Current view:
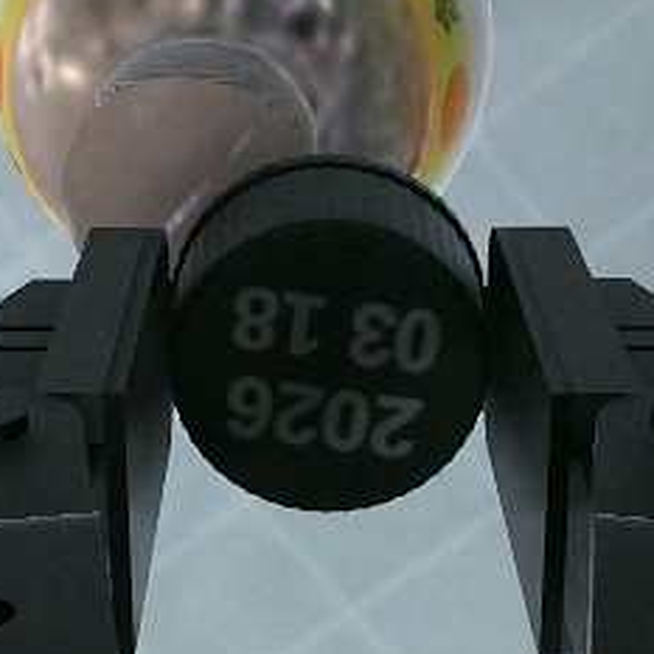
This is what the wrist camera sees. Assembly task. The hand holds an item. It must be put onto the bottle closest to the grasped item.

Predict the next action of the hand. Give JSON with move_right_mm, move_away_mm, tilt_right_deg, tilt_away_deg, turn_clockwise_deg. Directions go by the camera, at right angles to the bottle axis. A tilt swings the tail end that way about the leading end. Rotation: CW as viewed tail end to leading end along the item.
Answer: {"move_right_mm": -15.8, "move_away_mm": -5.1, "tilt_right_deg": -3, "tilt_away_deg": 0, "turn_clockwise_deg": 0}
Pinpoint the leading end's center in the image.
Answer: x=327, y=301
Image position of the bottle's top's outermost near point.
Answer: x=206, y=80
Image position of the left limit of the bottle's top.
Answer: x=60, y=174
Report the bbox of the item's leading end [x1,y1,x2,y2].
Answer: [170, 151, 485, 442]
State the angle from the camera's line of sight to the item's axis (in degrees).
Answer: 23°
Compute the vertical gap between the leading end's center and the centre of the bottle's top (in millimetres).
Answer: 6 mm
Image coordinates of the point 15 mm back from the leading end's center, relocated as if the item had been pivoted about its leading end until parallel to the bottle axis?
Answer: x=321, y=365
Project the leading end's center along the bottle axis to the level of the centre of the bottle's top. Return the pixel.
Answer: x=329, y=278
